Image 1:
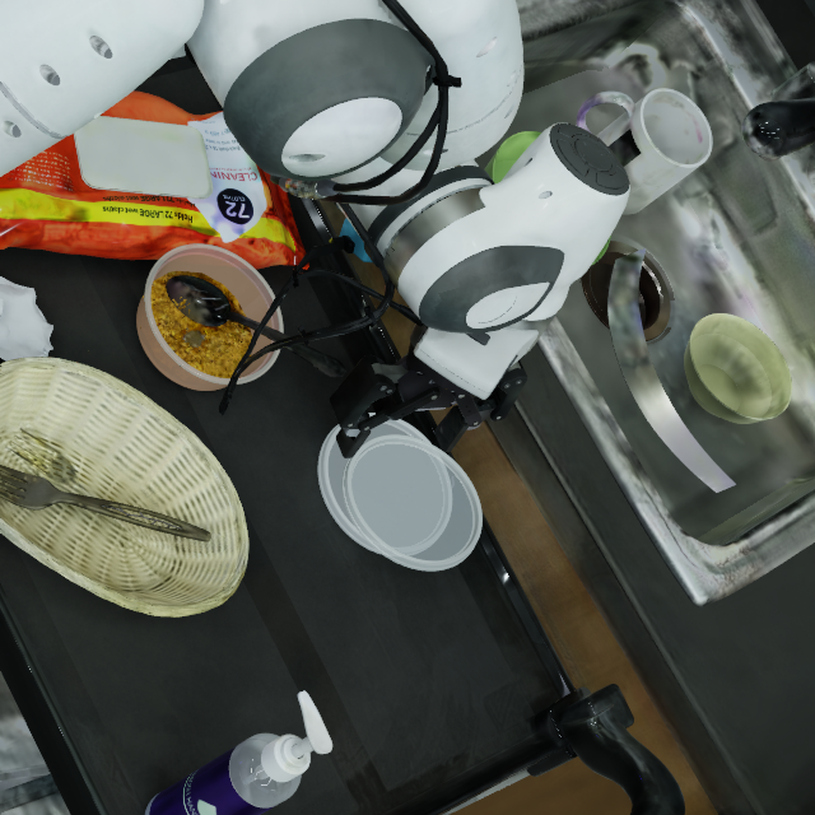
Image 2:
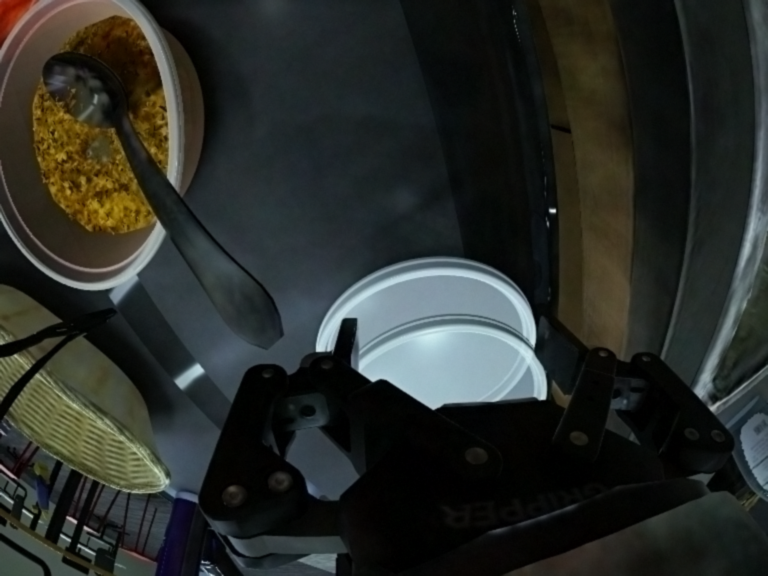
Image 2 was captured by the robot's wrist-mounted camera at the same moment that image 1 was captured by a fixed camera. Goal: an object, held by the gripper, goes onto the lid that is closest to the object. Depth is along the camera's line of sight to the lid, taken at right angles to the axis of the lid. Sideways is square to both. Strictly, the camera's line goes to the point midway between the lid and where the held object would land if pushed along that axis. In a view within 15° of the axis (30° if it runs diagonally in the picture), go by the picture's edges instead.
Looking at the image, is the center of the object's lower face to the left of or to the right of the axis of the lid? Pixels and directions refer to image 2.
right

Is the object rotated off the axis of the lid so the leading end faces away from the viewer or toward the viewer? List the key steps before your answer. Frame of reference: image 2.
Leading end at (441, 409)
10 mm back along its center line: (444, 422)
If it were straight, that would be at (444, 424)
The difference has a component of 1.6 px toward the viewer
At about 0.99 px/mm, that's 1.6 / 0.99 = 1.6 mm
Its tail end leans asin(1.6 / 10) = 9° that way, so its leading end points away from the viewer
Answer: away

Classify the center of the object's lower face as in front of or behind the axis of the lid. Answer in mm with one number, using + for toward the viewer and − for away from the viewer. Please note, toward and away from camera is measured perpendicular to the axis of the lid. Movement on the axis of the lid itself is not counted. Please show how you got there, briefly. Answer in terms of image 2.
Image 2: leading end at (441, 409), lid at (430, 366)
Image 1: leading end at (411, 503), lid at (389, 481)
Let g be the gap along the axis, d the offset away from image 2's camera, and s the offset to the right in image 2
s ≈ 0.9 mm
In image 2 it looks 25.0 mm out along the axis: 0.74 g + 0.68 d = 25.0
In image 1 it looks 24.1 mm across the axis (down is positive): 0.97 d + 0.23 s = 24.1
Solving: g = 11.1 mm, d = 24.6 mm
Answer: -24.6
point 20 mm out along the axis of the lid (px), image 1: (402, 471)
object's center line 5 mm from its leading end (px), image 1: (414, 500)
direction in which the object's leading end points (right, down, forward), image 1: [-0.45, 0.54, 0.71]
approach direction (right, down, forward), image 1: [-0.52, 0.39, 0.76]
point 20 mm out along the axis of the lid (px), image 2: (437, 396)
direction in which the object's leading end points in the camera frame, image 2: [-0.02, -0.40, 0.92]
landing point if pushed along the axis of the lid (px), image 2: (438, 394)
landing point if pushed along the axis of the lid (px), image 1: (403, 509)
